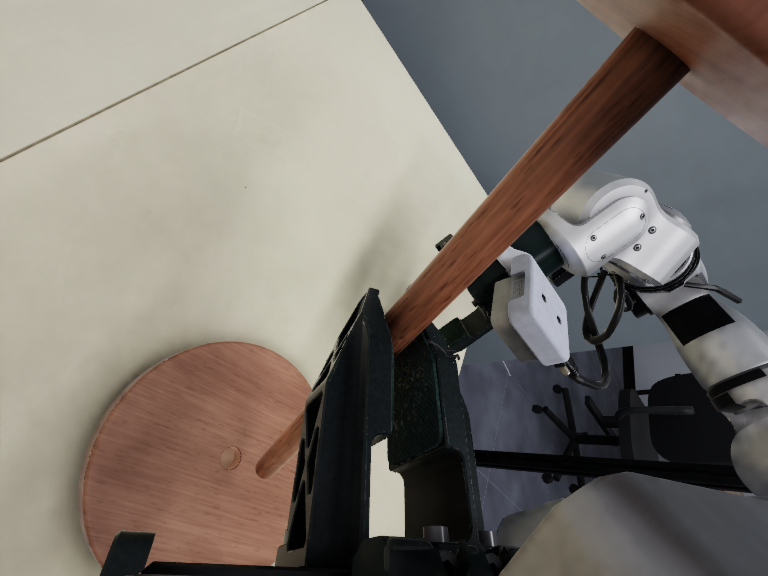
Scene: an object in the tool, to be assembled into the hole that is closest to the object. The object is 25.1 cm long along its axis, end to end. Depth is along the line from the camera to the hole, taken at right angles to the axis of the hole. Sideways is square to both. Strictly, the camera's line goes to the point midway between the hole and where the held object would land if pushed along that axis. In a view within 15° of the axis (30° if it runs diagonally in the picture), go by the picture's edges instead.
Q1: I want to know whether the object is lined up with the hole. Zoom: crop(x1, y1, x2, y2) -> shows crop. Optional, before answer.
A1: crop(200, 410, 320, 530)
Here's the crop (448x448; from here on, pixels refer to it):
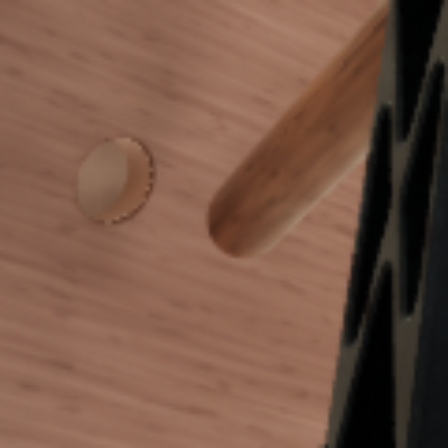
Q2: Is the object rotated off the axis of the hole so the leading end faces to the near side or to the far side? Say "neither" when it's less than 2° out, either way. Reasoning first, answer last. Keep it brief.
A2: Leading end at (245, 217)
50 mm back along its center line: (355, 102)
If it were straight, that would be at (436, 250)
The difference has a component of 91.9 px to the near side
At about 6.45 px/mm, that's 91.9 / 6.45 = 14.2 mm
Its back end leans asin(14.2 / 50) = 16° that way, so its leading end points to the far side
Final answer: far side
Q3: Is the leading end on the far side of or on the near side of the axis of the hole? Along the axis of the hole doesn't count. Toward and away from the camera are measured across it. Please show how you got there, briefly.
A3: Leading end at (245, 217), hole at (116, 180)
Gap along the axis ≈ 33.1 mm
Pushed straight in, it lands at (148, 200)
Its miss has a component of 37.1 px to the far side
Scale that way ≈ 5.61 px/mm
Offset = 37.1 / 5.61 = 6.6 mm
Final answer: far side
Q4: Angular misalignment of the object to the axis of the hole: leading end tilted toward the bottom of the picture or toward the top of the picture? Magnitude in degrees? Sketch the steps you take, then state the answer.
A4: Leading end at (245, 217)
50 mm back along its center line: (355, 102)
If it were straight, that would be at (436, 250)
The difference has a component of 131.8 px toward the top of the picture
At about 8.59 px/mm, that's 131.8 / 8.59 = 15.3 mm
Its back end leans asin(15.3 / 50) = 18° that way, so its leading end points toward the bottom of the picture
Final answer: 18° down
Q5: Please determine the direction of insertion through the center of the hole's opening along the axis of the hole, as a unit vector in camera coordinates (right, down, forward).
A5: [-0.70, 0.23, 0.67]
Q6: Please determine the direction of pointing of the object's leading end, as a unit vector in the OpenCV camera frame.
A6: [-0.48, 0.60, 0.64]
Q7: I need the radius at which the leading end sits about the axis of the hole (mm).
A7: 6.9
